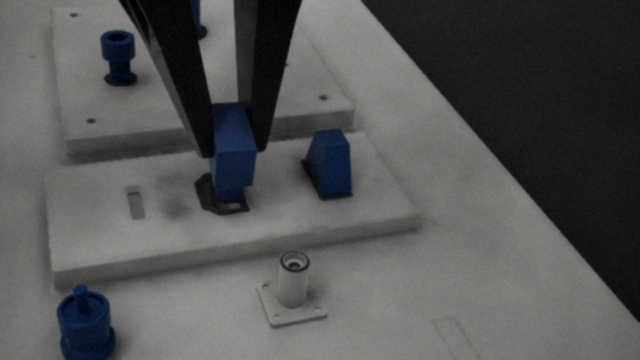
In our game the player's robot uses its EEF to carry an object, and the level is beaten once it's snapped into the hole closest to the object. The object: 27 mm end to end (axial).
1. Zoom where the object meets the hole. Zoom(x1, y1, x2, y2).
zoom(140, 50, 330, 240)
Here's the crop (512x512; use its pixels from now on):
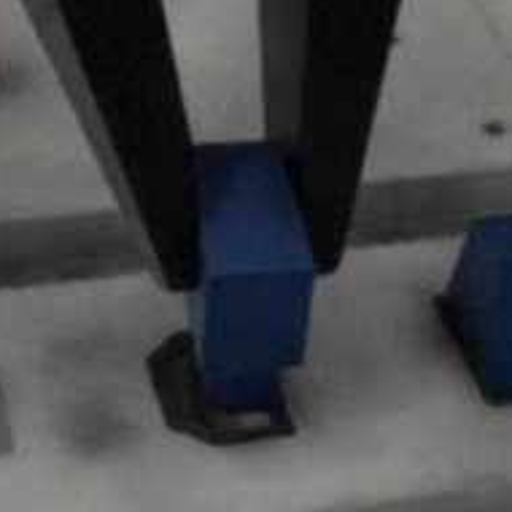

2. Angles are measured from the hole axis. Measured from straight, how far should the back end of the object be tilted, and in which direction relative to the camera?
10°, away from the camera

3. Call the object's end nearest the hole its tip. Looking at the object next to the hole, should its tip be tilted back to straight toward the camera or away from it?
Its tip should be tilted back toward the camera.

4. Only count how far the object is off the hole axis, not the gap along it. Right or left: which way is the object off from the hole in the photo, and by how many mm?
Right, 1.8 mm

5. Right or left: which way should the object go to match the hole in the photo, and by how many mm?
Left, 1.8 mm

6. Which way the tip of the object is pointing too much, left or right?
It points too much to the left.

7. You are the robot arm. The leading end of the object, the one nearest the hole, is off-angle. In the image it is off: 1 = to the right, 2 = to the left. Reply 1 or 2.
2
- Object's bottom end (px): (231, 362)
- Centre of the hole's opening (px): (216, 384)
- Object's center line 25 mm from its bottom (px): (244, 215)
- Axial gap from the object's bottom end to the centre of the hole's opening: 3.5 mm
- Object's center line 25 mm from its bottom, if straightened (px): (233, 190)
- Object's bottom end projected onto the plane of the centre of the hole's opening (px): (230, 384)
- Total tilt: 11°
